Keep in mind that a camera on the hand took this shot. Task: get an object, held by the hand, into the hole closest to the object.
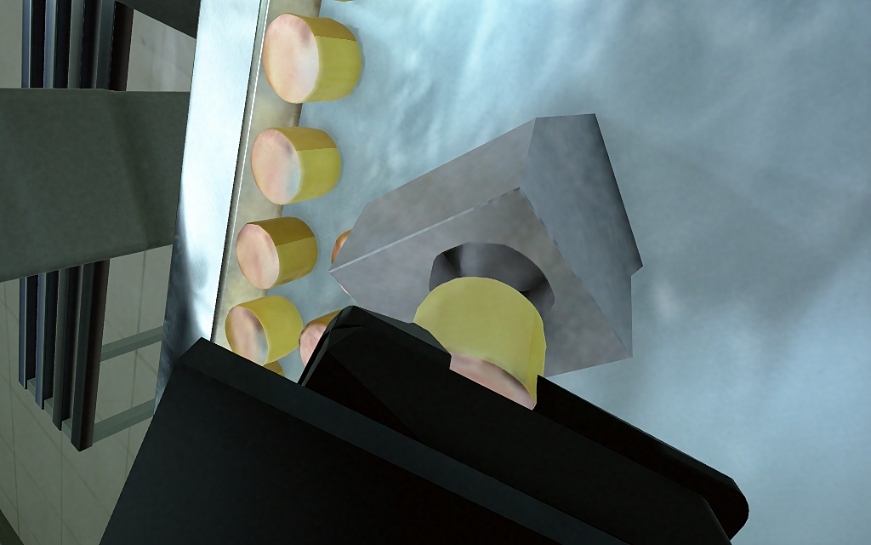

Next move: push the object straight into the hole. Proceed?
Yes. It's lined up and straight, so guide it straight in.
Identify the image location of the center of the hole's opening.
(490, 289)
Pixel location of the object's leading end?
(483, 314)
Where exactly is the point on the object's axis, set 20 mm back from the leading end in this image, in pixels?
(471, 365)
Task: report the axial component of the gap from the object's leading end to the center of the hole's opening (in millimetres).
11 mm
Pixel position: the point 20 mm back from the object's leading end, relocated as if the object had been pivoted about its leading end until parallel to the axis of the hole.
(471, 365)
